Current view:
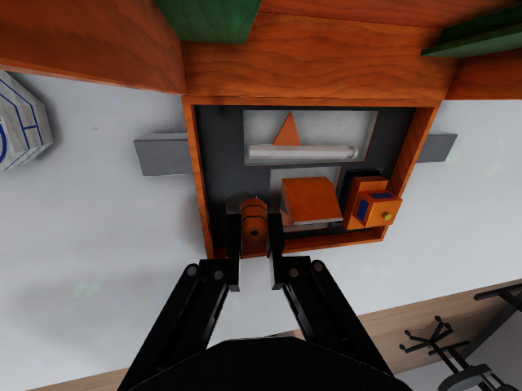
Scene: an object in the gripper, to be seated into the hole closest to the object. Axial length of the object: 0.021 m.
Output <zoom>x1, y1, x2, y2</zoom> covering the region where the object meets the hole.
<zoom>210, 170, 310, 270</zoom>
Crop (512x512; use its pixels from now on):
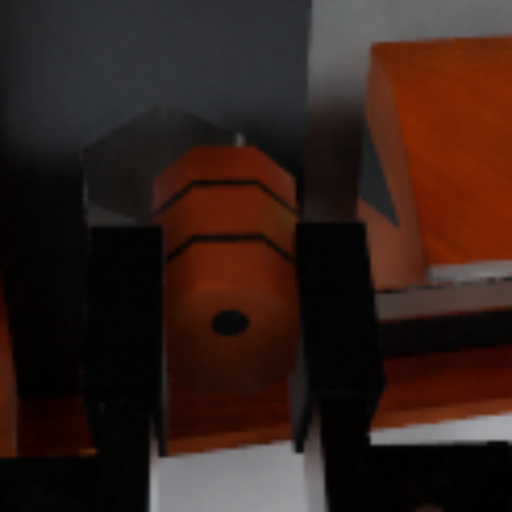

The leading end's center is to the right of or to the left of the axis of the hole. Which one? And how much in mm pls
Right, 5.9 mm

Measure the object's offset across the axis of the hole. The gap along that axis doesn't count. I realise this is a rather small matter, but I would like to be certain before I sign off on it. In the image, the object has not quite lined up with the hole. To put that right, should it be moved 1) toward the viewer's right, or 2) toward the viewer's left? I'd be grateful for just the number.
2

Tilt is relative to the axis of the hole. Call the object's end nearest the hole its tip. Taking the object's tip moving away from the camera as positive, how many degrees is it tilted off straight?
-7°

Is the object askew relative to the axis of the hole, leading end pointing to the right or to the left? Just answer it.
Right

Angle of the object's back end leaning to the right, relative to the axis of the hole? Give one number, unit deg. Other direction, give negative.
-8
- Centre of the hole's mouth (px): (165, 184)
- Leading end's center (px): (223, 197)
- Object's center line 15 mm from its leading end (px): (227, 298)
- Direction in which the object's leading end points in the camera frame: [-0.06, -0.59, 0.80]
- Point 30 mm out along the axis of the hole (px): (198, 367)
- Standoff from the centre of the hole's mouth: 4.1 mm
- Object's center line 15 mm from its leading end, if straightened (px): (246, 280)
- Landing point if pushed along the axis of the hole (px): (217, 178)
